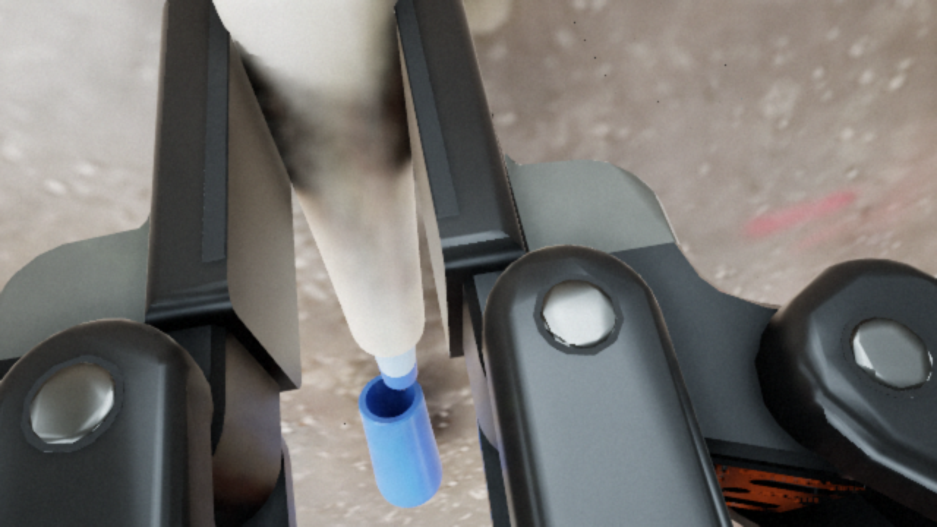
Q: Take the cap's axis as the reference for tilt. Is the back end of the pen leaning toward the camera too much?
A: Yes

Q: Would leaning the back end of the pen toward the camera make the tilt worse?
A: Yes

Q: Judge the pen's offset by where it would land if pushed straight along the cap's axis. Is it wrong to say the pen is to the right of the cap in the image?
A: No
